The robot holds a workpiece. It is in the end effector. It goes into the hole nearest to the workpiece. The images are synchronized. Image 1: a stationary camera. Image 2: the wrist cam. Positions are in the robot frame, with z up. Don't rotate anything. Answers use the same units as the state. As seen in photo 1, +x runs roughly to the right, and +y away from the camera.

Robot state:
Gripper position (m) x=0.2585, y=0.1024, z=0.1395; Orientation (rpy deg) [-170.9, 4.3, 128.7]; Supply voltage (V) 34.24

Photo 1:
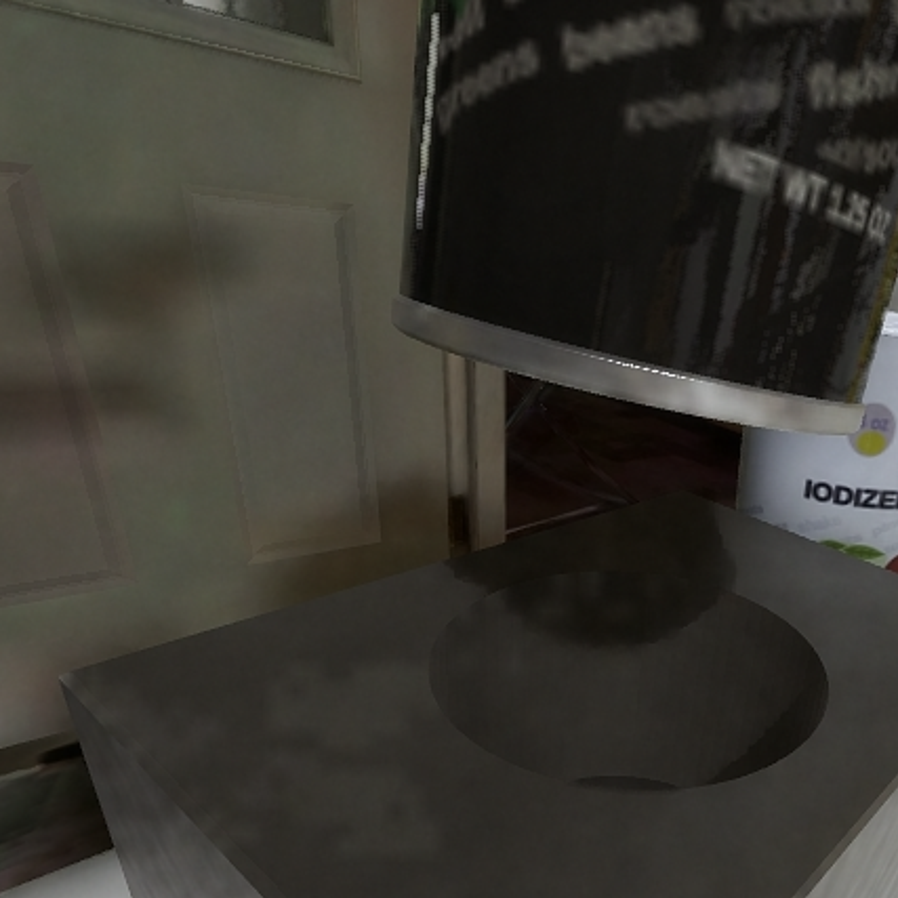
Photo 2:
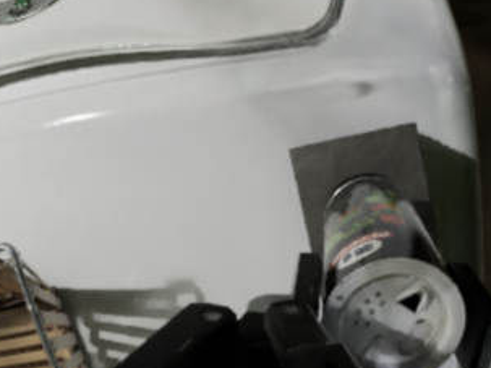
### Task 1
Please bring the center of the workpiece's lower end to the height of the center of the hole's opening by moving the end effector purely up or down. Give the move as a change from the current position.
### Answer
x=0.0000, y=0.0000, z=-0.0309
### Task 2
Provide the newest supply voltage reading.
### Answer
34.24 V
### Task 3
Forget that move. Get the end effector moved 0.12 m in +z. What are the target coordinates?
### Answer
x=0.2585, y=0.1024, z=0.2595
